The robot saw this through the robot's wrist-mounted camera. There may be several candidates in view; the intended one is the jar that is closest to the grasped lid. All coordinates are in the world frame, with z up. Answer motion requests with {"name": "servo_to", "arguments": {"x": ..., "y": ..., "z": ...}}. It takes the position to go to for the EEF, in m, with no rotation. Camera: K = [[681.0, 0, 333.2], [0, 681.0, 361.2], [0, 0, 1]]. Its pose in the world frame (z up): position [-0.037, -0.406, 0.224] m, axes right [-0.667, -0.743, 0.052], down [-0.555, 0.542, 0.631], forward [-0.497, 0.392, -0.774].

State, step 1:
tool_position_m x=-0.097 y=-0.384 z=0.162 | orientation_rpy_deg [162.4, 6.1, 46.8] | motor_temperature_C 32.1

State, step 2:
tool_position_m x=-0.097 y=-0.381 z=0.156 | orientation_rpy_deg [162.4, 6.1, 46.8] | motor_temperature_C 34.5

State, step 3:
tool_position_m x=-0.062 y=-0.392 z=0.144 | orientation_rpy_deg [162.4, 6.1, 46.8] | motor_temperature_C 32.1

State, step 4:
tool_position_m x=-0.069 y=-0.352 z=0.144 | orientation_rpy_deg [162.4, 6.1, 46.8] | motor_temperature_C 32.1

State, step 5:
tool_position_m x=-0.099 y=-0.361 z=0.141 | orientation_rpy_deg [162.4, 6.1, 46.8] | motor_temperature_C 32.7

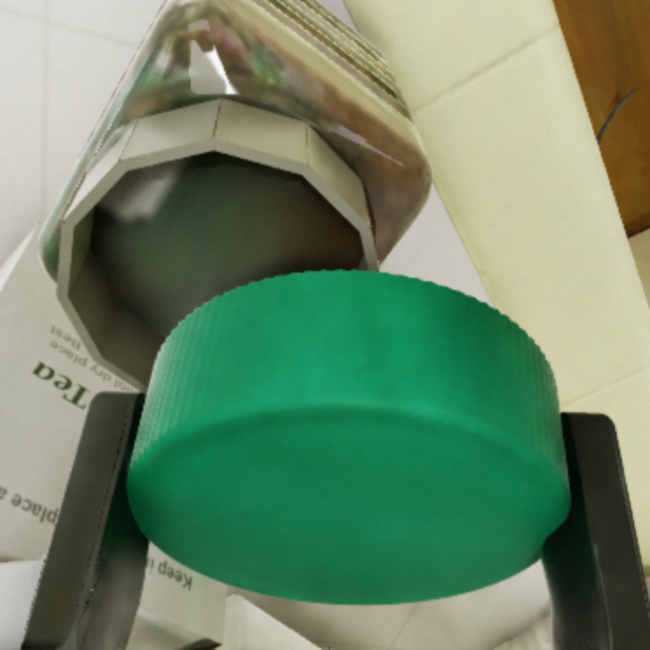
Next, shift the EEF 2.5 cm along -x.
{"name": "servo_to", "arguments": {"x": -0.124, "y": -0.361, "z": 0.141}}

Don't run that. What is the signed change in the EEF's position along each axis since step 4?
x=-0.030 y=-0.009 z=-0.003

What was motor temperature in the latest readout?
32.7 C
